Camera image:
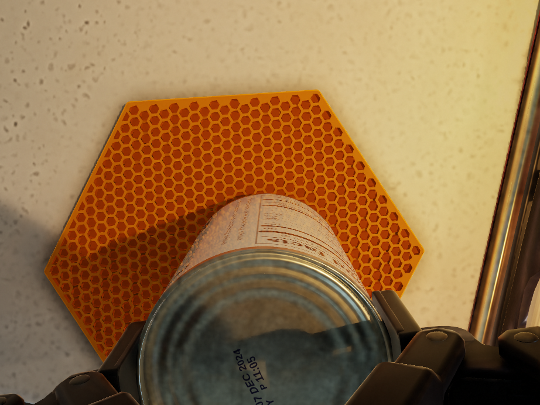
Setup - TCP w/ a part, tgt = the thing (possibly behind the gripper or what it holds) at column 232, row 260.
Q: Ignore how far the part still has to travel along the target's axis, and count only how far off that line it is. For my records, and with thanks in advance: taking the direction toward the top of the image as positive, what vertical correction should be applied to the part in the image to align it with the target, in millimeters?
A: +2.0 mm
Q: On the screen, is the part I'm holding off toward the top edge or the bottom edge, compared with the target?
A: bottom
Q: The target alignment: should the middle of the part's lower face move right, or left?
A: Left
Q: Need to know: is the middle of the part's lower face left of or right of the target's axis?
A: Right
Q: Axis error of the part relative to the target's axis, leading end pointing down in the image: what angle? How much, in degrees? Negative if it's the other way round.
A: -5.7
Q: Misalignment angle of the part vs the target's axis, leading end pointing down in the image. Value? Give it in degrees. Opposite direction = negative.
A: -5.7
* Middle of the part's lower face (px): (266, 267)
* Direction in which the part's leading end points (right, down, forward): [0.04, -0.11, 0.99]
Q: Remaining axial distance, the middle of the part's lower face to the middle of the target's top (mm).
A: Unclear when looking along the axis: probably 3 to 32 mm. A look from the side would help.
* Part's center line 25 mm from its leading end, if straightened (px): (267, 277)
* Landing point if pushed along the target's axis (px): (266, 264)
